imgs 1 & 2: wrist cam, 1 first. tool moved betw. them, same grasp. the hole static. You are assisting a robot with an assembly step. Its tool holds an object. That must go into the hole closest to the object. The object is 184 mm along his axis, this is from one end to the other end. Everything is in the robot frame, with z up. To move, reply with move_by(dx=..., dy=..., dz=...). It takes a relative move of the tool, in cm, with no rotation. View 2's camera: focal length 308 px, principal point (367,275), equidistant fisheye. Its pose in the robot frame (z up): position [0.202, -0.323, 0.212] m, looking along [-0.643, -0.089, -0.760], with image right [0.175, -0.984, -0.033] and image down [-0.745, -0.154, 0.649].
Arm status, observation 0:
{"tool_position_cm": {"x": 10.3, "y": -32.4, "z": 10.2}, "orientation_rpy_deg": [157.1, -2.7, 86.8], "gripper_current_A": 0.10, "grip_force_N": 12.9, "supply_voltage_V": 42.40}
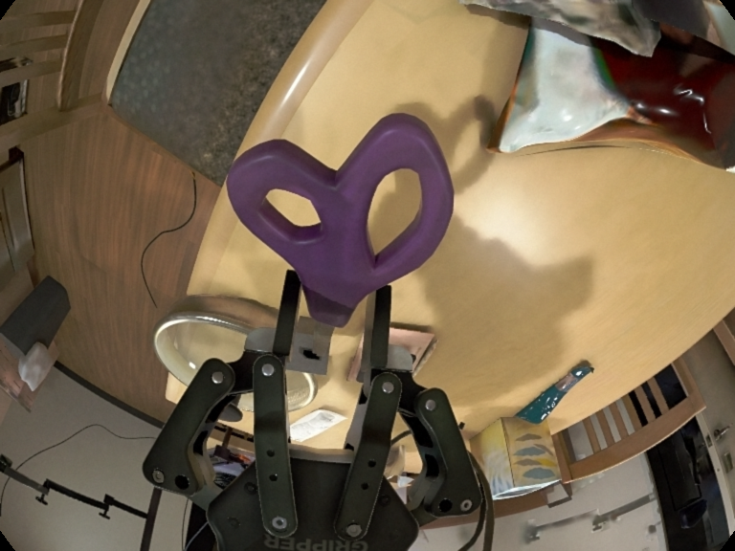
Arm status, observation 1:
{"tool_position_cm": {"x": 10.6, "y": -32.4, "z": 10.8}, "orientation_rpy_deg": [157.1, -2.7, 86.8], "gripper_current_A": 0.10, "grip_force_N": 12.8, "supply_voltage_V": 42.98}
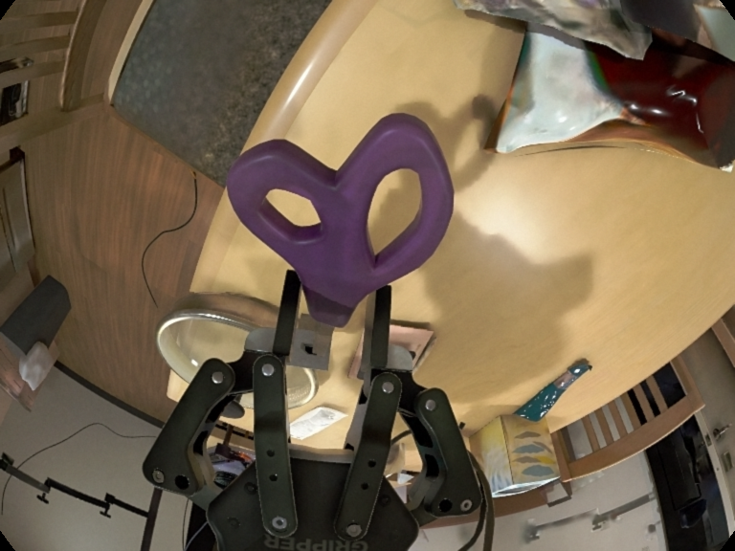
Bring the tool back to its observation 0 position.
move_by(dx=-0.3, dy=0.0, dz=-0.6)
